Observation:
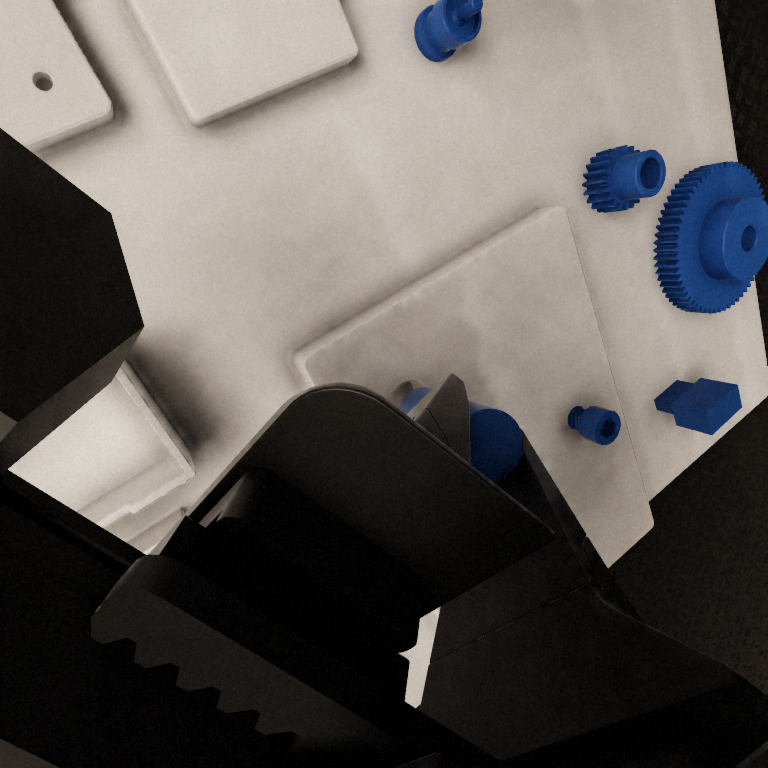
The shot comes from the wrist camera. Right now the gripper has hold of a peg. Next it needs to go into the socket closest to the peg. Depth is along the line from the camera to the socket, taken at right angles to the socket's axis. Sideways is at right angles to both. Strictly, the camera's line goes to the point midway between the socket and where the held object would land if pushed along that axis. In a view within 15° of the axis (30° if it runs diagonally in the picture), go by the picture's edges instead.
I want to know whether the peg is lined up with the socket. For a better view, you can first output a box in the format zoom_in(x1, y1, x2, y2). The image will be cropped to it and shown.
zoom_in(370, 290, 650, 570)
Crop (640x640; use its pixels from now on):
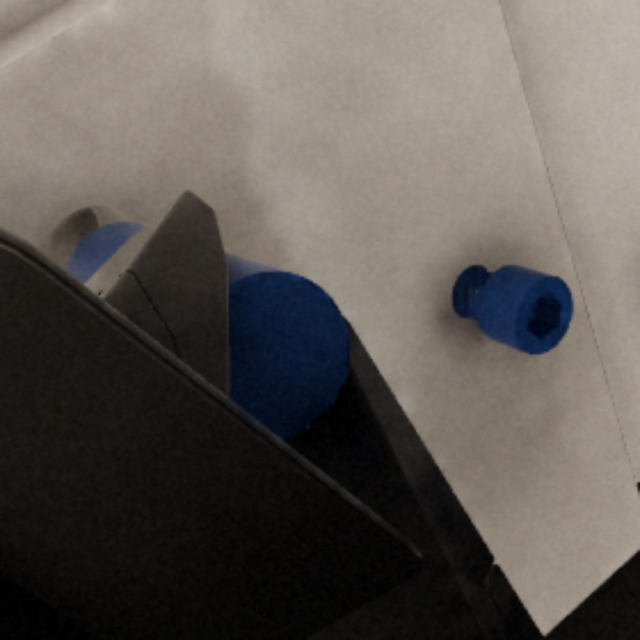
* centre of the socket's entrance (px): [95, 266]
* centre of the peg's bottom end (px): [122, 281]
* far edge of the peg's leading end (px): [173, 305]
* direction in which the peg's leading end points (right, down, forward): [-0.21, -0.09, 0.97]
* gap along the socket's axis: 0.0075 m
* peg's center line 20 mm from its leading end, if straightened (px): [207, 322]
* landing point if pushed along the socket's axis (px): [95, 268]
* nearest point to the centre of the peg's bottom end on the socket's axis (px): [122, 279]
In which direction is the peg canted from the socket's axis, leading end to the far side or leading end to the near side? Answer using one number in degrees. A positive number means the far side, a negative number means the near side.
+15.3
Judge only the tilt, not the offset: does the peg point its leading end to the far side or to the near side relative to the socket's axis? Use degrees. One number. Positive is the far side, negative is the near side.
+15.3
